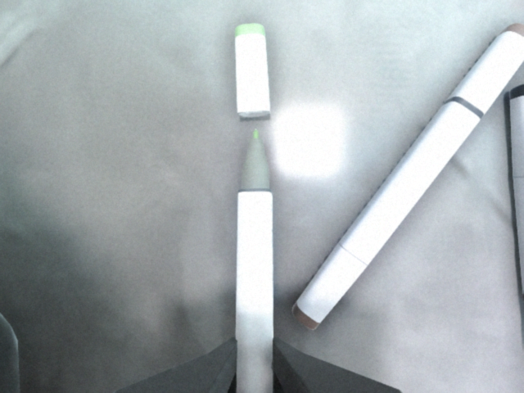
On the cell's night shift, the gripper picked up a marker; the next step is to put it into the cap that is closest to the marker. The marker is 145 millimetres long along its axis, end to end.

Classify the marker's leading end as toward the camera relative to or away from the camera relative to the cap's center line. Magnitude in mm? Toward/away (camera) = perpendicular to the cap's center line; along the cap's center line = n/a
Unclear from this view: probably between 6.0 mm toward and 5.0 mm away. I'd look again from closer, or from another side.

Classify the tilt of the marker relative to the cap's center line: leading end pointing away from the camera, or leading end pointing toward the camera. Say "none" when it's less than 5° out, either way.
away

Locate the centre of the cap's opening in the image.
x=254, y=114

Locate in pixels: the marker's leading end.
x=255, y=128

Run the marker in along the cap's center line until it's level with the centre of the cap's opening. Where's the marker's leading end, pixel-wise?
x=255, y=114

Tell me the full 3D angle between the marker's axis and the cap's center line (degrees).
16
